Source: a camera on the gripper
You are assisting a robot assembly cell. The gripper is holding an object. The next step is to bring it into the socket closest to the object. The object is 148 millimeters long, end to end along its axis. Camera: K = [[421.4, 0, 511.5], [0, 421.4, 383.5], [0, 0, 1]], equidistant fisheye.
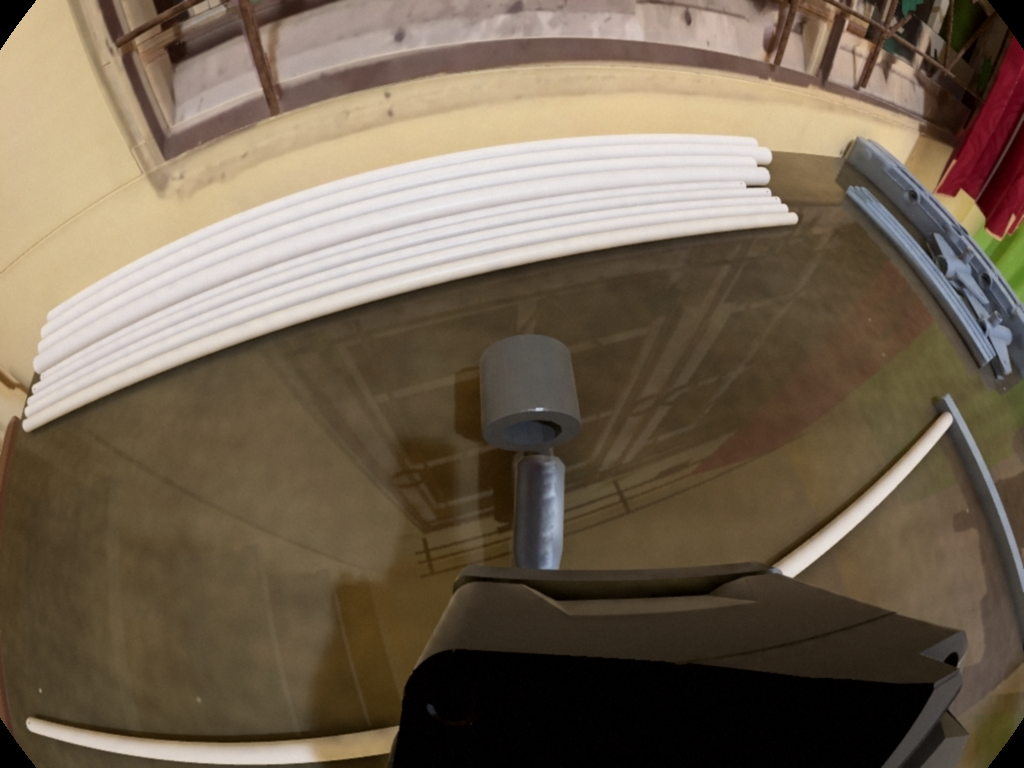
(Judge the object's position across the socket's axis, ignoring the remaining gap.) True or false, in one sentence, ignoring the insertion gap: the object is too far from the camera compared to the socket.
True, it is too far from the camera.
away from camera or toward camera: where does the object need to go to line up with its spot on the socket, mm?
toward camera, 2.0 mm
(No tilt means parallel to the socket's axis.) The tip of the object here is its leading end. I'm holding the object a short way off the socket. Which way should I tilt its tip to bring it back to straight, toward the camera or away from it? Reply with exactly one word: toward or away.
away
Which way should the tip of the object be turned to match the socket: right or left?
Left
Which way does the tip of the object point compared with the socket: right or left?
Right
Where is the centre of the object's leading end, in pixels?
(540, 457)
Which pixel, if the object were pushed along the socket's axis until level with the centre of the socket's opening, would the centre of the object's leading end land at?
(538, 434)
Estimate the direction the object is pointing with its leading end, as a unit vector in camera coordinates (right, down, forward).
[0.03, -0.95, 0.30]
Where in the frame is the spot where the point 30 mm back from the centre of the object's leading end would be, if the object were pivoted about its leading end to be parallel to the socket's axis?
(548, 543)
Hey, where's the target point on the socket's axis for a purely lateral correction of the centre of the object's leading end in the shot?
(534, 456)
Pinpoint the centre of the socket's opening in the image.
(532, 433)
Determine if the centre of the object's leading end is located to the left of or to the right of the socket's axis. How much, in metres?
right, 0.0021 m
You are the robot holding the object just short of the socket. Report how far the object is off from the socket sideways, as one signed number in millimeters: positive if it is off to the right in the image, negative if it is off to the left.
+2.1 mm
